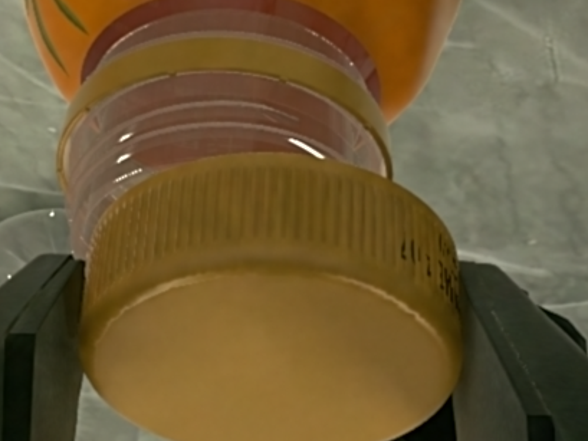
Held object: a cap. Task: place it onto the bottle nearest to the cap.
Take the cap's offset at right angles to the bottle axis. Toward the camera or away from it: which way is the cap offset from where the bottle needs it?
Toward
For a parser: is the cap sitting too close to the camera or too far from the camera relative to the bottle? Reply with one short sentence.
It is too close to the camera.
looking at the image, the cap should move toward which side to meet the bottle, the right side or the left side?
the left side
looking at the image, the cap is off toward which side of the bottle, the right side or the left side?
the right side
